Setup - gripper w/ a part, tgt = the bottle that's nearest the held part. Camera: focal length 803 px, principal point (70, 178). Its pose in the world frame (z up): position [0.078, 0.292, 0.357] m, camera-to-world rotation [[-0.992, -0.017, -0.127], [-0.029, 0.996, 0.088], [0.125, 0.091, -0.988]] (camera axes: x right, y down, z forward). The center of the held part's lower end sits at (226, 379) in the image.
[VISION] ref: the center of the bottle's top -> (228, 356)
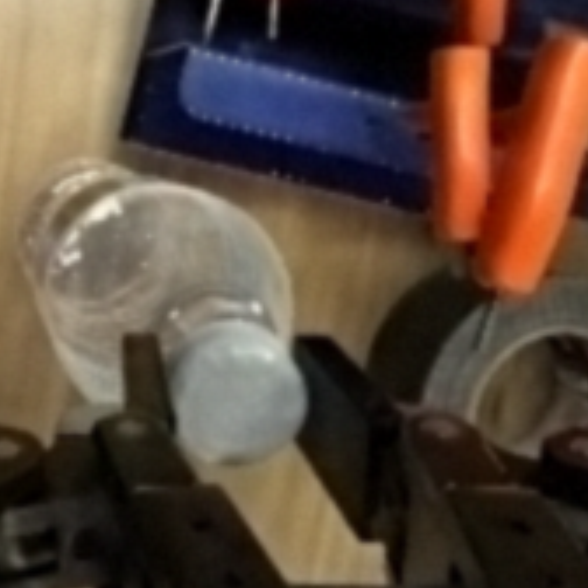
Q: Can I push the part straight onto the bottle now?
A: No. Tilt the part's back end 6° to the right and 14° toward the top of the picture, pivoting on its leading end. Shift the part 0.0023 m to the right and 0.0026 m toward the top of the picture. Then guide it straight on.
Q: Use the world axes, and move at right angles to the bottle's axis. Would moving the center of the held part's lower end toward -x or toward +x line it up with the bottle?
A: -x
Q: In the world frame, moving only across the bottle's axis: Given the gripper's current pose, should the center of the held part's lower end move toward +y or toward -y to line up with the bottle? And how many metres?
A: -y, 0.0027 m
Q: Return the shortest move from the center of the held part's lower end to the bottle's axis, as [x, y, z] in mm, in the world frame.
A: [-2.2, -2.7, 0.0]
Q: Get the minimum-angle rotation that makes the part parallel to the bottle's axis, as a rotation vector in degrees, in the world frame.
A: [14, -6, 0]
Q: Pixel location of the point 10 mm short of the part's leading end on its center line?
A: (237, 409)
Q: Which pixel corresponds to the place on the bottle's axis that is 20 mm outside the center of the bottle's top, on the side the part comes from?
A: (263, 390)
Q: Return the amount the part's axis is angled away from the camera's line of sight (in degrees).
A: 35°
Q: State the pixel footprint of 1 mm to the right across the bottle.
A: 4.7
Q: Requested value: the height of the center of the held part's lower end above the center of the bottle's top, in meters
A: 0.0063 m
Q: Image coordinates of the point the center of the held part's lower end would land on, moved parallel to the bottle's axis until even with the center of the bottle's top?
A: (217, 369)
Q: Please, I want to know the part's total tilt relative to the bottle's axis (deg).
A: 15°
